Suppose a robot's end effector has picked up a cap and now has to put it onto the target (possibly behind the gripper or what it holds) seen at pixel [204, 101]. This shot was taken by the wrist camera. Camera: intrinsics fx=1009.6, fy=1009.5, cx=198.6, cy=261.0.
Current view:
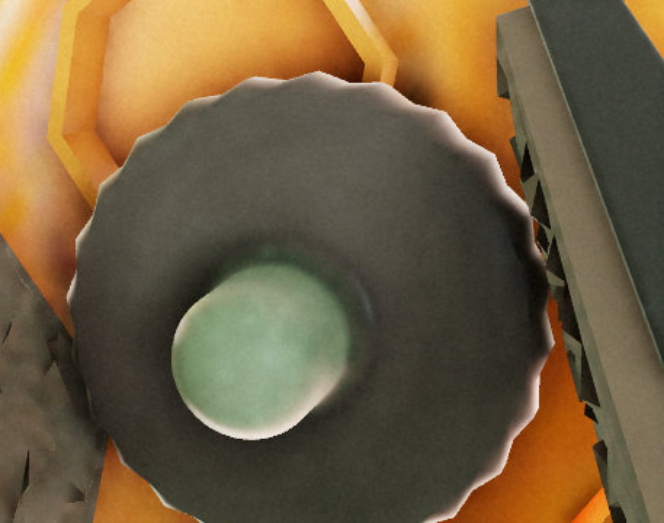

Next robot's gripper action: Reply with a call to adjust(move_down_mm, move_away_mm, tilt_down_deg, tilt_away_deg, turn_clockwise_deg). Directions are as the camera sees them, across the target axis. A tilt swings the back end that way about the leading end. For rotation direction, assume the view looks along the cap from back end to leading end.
adjust(-18.6, 3.7, 2, 5, 0)
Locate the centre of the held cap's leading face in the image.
(313, 304)
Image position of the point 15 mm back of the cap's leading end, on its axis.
(271, 340)
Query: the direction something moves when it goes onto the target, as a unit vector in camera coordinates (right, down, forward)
[0.35, -0.17, 0.92]
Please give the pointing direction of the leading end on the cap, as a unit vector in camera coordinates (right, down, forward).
[0.29, -0.12, 0.95]
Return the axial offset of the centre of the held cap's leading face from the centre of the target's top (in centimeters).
0.4
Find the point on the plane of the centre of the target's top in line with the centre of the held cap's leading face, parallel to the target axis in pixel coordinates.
(324, 295)
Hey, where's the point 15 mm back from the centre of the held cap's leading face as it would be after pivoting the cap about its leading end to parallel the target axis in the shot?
(257, 352)
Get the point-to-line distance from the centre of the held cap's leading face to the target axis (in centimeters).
1.9
